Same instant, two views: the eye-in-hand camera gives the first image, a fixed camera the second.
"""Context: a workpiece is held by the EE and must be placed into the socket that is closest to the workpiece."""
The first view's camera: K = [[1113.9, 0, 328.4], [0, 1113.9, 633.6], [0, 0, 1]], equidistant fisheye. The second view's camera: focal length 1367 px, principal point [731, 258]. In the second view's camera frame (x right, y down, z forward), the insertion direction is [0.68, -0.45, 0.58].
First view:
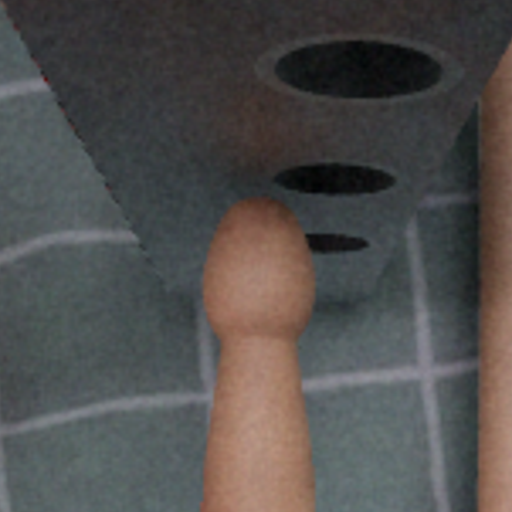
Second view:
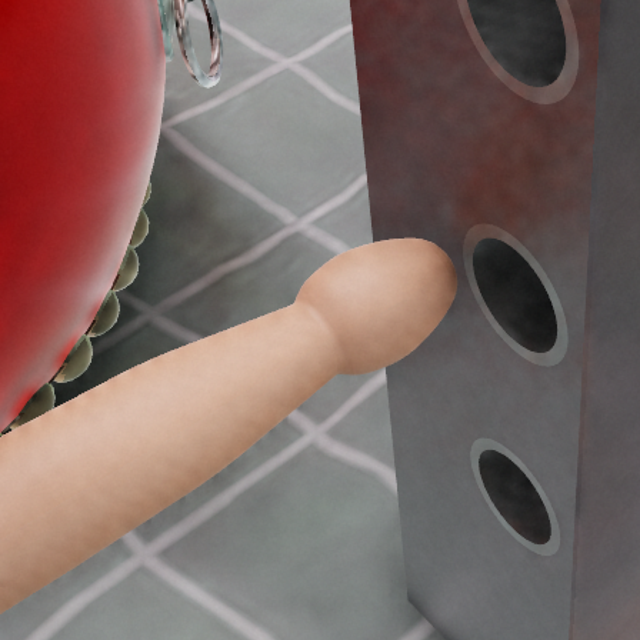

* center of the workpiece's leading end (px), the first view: [259, 199]
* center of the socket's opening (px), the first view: [334, 180]
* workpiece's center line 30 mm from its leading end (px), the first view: [258, 430]
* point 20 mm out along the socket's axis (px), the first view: [331, 331]
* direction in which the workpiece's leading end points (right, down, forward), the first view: [0.00, -0.99, -0.15]
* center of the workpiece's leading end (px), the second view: [445, 262]
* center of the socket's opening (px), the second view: [514, 296]
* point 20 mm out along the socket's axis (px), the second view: [376, 377]
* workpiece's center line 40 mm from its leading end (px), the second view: [146, 438]
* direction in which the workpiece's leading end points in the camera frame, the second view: [0.67, -0.46, 0.58]
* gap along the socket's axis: 2.9 mm
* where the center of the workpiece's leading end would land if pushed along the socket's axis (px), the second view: [464, 252]
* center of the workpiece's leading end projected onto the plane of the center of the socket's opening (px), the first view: [260, 177]
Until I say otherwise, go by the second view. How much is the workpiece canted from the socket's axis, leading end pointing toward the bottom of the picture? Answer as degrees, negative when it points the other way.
-1
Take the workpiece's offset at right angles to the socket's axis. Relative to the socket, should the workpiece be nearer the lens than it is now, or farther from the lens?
Nearer
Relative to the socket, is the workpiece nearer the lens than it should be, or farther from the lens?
Farther
